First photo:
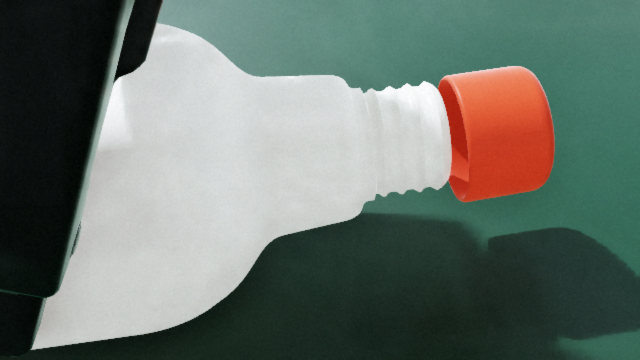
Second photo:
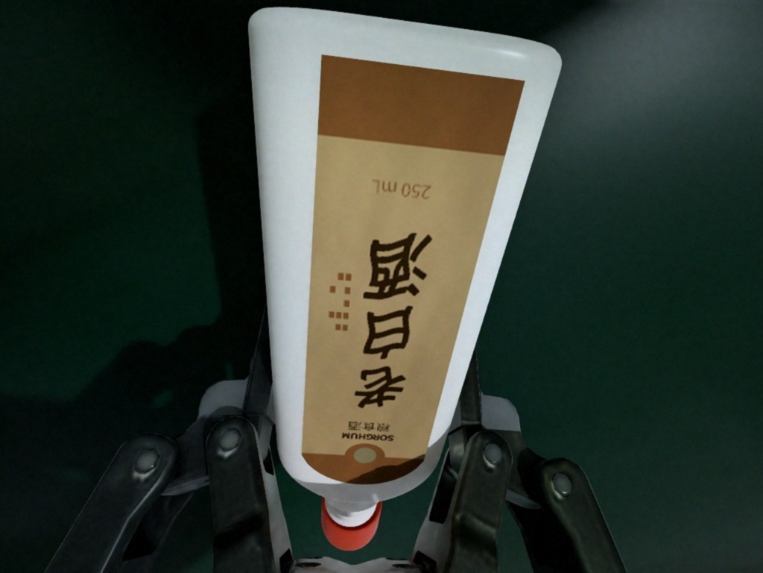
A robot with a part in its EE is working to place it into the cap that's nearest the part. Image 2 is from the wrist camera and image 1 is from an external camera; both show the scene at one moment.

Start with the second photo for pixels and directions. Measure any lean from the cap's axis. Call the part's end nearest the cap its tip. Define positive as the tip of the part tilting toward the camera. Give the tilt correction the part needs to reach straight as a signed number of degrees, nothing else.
2
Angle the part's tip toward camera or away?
toward
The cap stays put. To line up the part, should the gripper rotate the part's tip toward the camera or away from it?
Rotate the tip 2° toward the camera.
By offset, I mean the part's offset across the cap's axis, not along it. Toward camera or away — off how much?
2.4 mm toward the camera.
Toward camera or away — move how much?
2.4 mm away from the camera.
